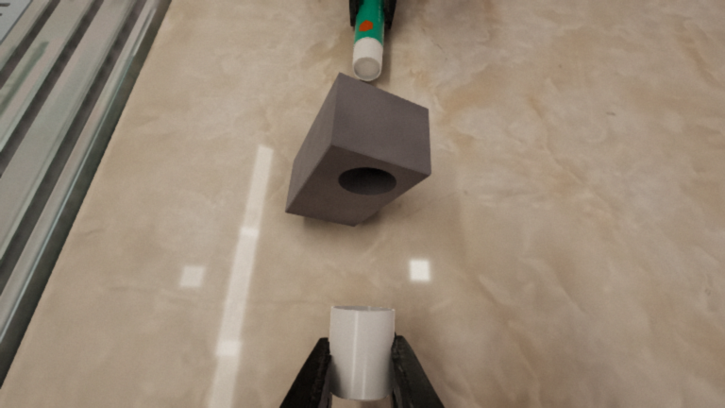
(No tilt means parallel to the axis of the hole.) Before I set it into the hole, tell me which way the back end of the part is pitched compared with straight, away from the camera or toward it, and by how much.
Away from the camera by 8°
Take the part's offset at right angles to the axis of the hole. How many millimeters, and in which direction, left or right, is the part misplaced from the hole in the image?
0.8 mm, right
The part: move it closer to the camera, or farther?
Closer
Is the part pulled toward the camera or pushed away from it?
pushed
